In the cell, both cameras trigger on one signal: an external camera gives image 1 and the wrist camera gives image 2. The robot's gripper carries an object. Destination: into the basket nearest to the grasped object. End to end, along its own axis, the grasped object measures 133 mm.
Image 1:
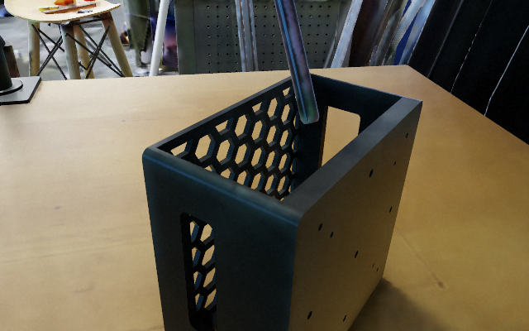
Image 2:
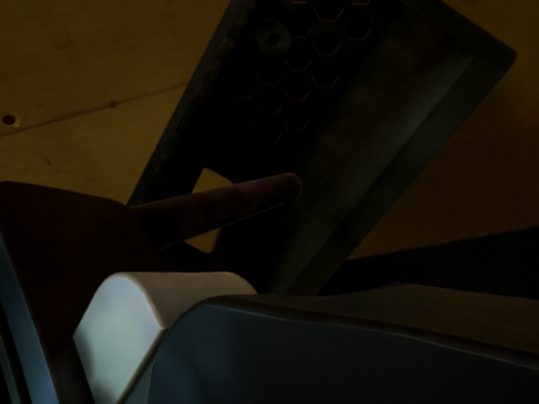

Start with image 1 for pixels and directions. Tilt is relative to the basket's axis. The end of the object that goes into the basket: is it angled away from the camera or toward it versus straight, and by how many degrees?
Toward the camera, 21°

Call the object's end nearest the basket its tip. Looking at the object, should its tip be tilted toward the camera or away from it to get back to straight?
away

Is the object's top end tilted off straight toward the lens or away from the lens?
Away from the lens, 21 degrees.

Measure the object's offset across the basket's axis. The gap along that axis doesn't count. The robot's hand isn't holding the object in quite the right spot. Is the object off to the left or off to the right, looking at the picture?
It's off to the right.

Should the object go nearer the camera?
No

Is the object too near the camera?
Yes

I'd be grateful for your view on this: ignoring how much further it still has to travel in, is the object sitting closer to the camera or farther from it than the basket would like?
closer

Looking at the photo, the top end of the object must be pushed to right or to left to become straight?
right

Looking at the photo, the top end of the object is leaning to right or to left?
left
